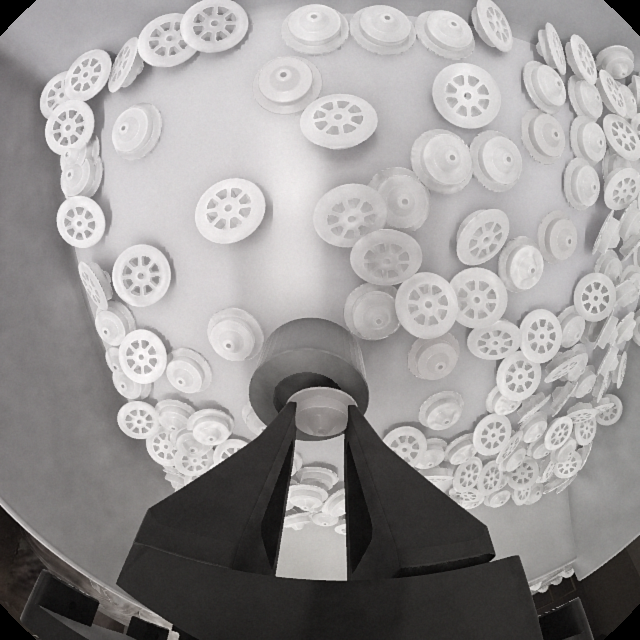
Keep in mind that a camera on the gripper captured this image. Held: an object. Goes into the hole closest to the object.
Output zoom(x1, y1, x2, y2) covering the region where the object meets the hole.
zoom(250, 320, 440, 510)
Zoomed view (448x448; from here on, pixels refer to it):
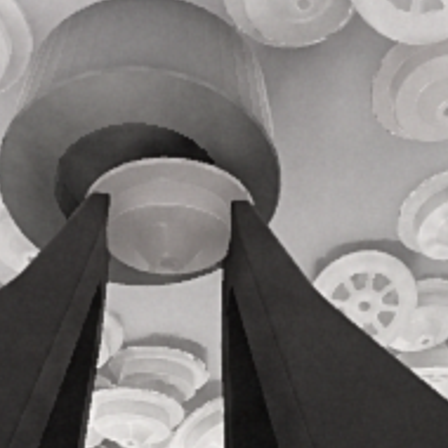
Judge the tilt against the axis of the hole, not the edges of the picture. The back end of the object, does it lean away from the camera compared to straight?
Yes
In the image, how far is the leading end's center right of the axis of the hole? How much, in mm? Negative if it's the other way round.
5.6
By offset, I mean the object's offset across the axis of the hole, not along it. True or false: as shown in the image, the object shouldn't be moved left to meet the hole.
False
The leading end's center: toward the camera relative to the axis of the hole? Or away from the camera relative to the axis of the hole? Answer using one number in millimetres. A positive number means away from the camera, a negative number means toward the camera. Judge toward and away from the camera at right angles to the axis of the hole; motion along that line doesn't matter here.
-0.4
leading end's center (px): (169, 206)
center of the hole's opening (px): (137, 192)
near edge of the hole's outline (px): (140, 123)
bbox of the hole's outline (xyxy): [53, 123, 222, 251]
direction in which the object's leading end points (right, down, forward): [0.04, -0.60, 0.80]
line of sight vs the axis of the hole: 40.5°
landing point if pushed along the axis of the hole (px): (169, 192)
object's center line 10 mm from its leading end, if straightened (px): (168, 248)
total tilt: 12.3°
